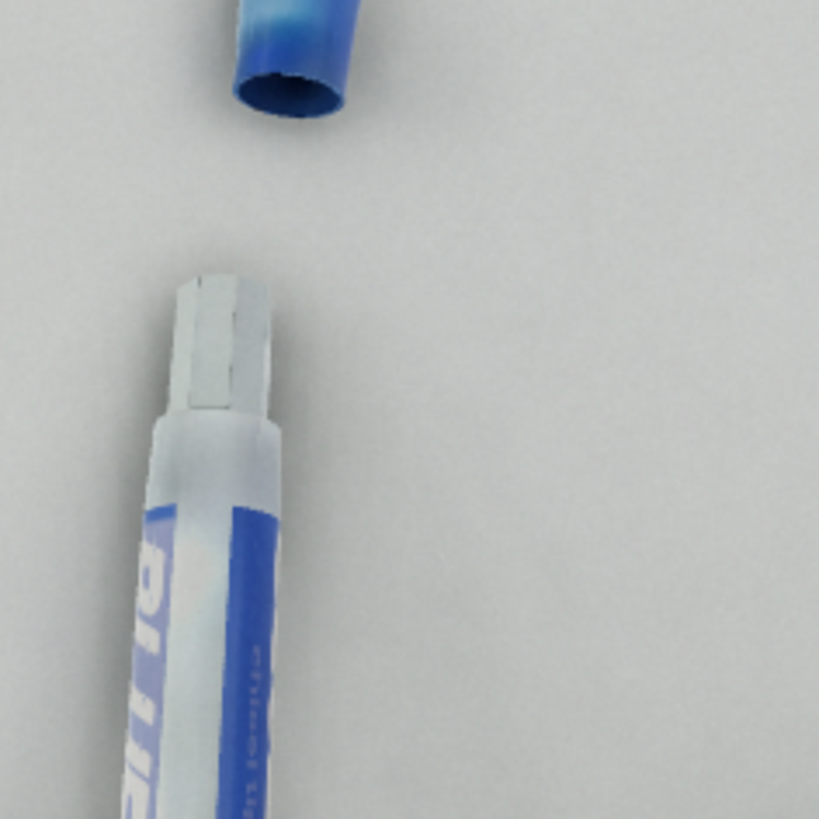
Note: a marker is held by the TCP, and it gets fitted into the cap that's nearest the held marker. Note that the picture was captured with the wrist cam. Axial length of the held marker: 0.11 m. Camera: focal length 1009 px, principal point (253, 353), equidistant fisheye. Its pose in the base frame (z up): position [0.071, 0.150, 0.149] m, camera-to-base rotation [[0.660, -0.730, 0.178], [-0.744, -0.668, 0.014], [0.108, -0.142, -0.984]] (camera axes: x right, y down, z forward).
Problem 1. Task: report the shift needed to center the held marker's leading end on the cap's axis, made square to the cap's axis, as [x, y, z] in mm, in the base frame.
[2.7, -4.0, 3.7]
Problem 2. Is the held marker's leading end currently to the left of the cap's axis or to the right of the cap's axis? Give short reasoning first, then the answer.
Leading end at (225, 295), cap at (288, 96)
Gap along the axis ≈ 28.4 mm
Pushed straight in, it lands at (251, 101)
Its miss has a component of 36.3 px to the left
Scale that way ≈ 7.17 px/mm
Offset = 36.3 / 7.17 = 5.1 mm
So: left
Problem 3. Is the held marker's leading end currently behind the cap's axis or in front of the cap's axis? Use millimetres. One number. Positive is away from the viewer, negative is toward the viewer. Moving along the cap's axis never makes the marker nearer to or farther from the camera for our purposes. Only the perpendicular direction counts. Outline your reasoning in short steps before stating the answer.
Leading end at (225, 295), cap at (288, 96)
Gap along the axis ≈ 28.4 mm
Pushed straight in, it lands at (251, 101)
Its miss has a component of 9.3 px away from the viewer
Scale that way ≈ 2.79 px/mm
Offset = 9.3 / 2.79 = 3.3 mm
So: 3.3
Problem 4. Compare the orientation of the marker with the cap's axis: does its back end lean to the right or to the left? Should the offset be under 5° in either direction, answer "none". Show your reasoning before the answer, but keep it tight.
Leading end at (225, 295)
50 mm back along its center line: (202, 675)
If it were straight, that would be at (179, 669)
The difference has a component of 23.9 px to the right
At about 8.0 px/mm, that's 23.9 / 8.0 = 3.0 mm
Its back end leans asin(3.0 / 50) = 3° that way, so its leading end points to the left
So: none
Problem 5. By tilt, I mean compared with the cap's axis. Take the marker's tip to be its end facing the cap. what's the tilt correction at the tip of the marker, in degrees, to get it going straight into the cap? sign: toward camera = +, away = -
+14°
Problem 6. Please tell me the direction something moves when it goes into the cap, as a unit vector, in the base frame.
[0.82, 0.57, 0.00]
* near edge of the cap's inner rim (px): (292, 75)
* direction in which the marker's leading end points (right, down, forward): [0.05, -0.92, 0.38]
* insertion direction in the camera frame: [0.12, -0.98, 0.15]
